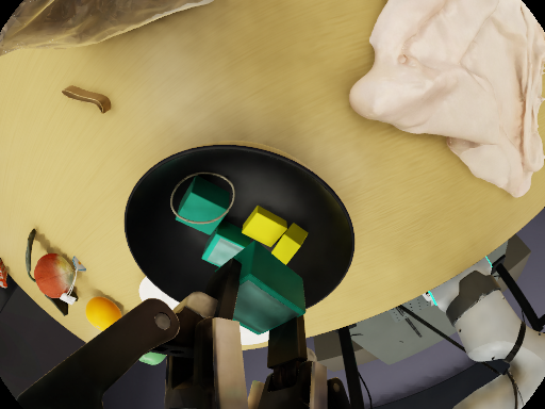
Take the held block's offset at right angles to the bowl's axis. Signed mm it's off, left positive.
-17 mm
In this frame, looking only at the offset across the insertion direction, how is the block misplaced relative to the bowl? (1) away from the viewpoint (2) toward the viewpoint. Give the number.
2
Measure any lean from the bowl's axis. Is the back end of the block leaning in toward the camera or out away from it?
toward
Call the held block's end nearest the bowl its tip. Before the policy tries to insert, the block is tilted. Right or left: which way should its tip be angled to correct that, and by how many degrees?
Left, 2.4 degrees
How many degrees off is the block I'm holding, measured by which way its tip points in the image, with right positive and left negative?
2.4°
